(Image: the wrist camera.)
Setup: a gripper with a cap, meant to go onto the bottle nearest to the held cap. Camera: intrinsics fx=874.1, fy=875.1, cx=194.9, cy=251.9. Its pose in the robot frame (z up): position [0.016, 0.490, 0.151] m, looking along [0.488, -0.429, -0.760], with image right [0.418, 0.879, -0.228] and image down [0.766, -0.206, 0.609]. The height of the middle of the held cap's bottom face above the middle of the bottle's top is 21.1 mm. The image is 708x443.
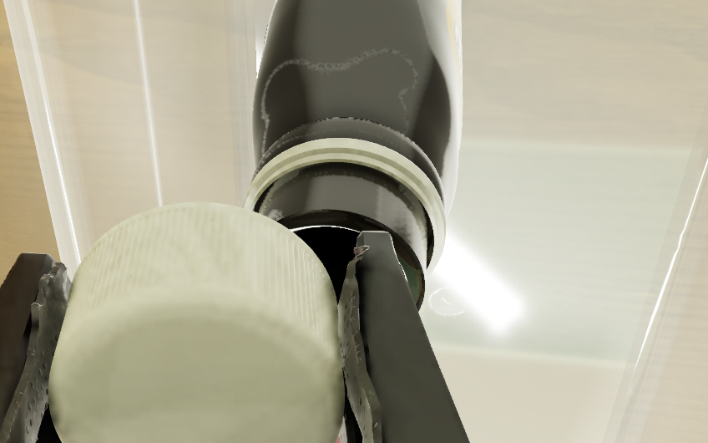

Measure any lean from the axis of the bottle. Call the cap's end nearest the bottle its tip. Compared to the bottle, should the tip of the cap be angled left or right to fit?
Right.
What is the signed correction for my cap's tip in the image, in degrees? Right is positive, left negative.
9°
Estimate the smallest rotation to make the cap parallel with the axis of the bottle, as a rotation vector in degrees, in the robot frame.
[12, 1, 0]
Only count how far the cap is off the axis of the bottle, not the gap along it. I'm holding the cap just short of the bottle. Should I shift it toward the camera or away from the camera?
I should shift it away from the camera.
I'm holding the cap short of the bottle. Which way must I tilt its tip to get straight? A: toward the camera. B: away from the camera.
A
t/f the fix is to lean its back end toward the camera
false
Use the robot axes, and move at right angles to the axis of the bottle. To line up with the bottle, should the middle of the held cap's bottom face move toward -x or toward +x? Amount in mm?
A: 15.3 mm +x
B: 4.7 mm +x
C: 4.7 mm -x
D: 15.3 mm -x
A
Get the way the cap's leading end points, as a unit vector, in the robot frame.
[0.02, -0.20, -0.98]
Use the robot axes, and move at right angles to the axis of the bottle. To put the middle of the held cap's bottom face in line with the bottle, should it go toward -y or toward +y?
+y
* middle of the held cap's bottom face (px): (202, 317)
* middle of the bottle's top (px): (331, 286)
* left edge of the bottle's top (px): (242, 264)
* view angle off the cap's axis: 37 degrees
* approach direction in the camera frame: [0.23, -0.61, 0.76]
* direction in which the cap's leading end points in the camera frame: [0.05, -0.54, 0.84]
